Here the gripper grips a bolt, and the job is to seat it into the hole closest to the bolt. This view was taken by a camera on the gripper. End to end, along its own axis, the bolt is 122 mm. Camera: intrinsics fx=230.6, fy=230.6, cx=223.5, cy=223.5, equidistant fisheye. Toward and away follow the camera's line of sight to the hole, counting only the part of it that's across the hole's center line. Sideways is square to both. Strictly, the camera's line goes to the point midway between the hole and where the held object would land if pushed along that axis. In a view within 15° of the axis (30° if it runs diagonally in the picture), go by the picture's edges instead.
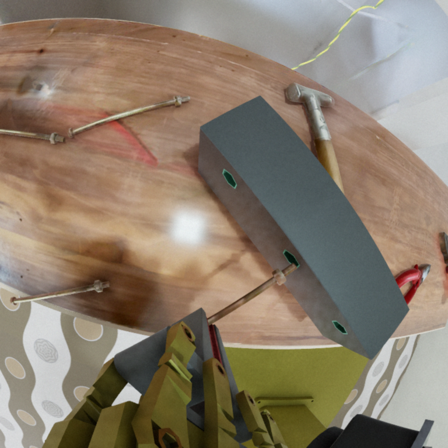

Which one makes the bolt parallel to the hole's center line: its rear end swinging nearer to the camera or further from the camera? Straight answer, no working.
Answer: nearer
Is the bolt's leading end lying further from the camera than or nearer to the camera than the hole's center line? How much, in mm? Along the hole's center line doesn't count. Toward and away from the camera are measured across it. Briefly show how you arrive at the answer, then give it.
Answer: Leading end at [294, 265], hole at [291, 259]
Gap along the axis ≈ 1.8 mm
Pushed straight in, it lands at [296, 263]
Its miss has a component of 1.1 px nearer to the camera
Scale that way ≈ 0.51 px/mm
Offset = 1.1 / 0.51 = 2.2 mm
Answer: nearer, 2.2 mm
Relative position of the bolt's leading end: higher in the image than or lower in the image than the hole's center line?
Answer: lower
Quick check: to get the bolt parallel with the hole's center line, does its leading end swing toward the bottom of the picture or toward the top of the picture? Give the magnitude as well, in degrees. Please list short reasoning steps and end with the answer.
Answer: Leading end at [294, 265]
50 mm back along its center line: [227, 310]
If it were straight, that would be at [232, 318]
The difference has a component of 9.2 px toward the top of the picture
At about 1.64 px/mm, that's 9.2 / 1.64 = 5.6 mm
Its rear end leans asin(5.6 / 50) = 6° that way, so its leading end points toward the bottom of the picture
Answer: up, 6 degrees
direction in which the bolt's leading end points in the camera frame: [0.84, -0.54, 0.07]
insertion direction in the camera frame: [0.78, -0.59, 0.19]
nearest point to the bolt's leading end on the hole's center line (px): [289, 260]
